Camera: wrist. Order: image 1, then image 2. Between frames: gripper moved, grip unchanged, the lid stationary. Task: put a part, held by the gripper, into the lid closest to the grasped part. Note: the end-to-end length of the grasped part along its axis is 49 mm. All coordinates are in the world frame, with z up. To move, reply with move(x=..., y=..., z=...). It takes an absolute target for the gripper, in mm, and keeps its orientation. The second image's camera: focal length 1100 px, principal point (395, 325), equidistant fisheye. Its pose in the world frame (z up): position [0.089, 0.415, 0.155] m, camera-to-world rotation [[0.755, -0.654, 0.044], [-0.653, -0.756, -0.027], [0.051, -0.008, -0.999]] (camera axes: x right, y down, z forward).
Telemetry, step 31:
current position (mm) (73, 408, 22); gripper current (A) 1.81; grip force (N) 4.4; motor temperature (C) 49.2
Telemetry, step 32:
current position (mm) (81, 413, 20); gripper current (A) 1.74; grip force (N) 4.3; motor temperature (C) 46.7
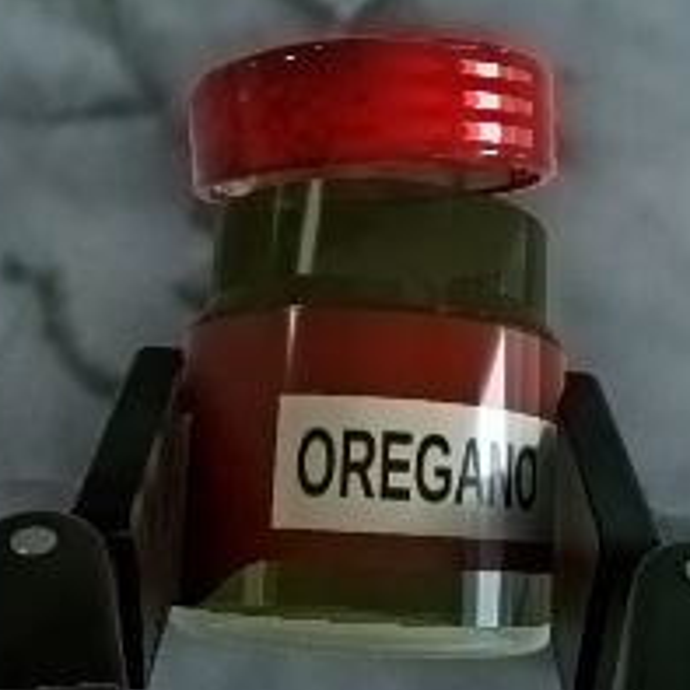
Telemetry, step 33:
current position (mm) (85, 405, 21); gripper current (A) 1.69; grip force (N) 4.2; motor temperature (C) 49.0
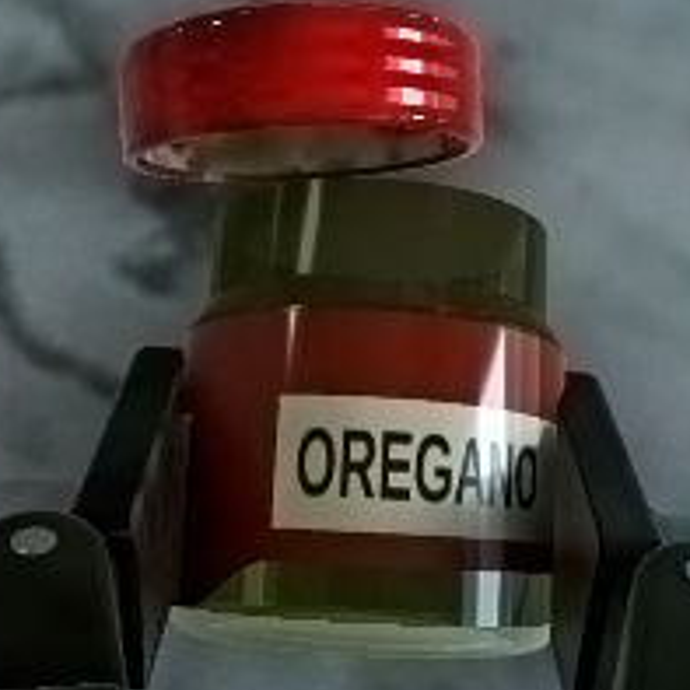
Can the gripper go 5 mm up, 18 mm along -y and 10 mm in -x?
move(x=75, y=387, z=26)
